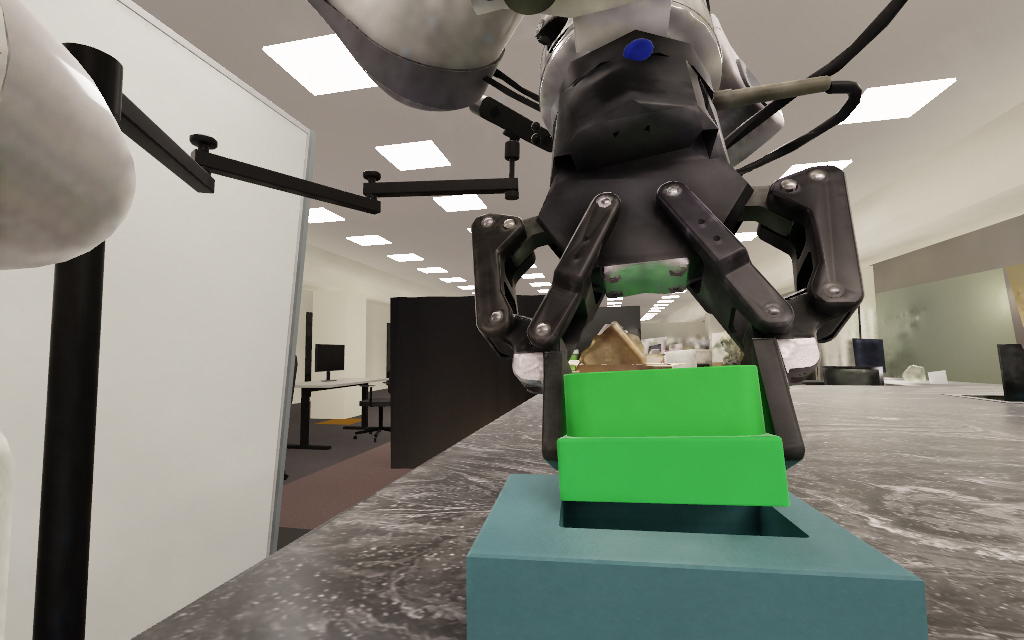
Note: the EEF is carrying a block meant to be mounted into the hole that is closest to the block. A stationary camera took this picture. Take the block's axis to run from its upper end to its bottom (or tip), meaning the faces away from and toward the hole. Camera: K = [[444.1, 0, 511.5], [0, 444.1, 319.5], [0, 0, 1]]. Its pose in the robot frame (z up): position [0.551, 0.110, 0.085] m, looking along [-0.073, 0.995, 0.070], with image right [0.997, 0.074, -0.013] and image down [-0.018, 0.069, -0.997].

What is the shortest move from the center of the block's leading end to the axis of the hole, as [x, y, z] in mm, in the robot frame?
[0.0, -2.0, 0.0]

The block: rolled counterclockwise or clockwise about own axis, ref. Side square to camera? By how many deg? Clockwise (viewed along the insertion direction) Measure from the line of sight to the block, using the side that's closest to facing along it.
2 degrees counterclockwise

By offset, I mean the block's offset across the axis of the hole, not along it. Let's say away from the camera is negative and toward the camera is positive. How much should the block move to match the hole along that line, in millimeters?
+1.9 mm

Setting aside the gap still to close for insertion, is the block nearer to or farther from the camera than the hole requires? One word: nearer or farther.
farther

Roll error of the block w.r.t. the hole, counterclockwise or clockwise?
clockwise

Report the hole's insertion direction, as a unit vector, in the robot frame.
[0.00, 0.00, -1.00]

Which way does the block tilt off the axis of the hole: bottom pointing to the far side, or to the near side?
near side

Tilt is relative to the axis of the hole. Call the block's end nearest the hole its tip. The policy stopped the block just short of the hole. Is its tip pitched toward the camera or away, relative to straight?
Its tip is pitched toward the camera.

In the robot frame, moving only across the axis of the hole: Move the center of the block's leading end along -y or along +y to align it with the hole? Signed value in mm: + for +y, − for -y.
-2.0

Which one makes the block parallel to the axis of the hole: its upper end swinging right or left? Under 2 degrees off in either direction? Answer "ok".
right

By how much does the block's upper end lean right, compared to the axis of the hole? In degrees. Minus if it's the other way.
-3

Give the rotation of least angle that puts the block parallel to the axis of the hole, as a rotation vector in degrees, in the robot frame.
[6, 2, 0]

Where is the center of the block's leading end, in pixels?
(665, 492)

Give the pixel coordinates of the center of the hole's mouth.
(667, 509)

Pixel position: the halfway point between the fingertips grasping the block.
(664, 481)

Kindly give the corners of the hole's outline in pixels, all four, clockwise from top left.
(562, 489), (758, 495), (811, 538), (558, 527)

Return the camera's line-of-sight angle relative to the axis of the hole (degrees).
72

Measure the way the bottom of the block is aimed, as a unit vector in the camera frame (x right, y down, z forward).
[0.04, 0.98, -0.17]

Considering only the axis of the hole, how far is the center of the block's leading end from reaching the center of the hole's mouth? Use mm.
4.9 mm

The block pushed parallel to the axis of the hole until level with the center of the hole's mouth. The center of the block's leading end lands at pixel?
(665, 507)

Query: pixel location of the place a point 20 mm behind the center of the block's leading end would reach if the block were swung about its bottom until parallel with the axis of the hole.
(662, 428)

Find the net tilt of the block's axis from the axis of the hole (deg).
6
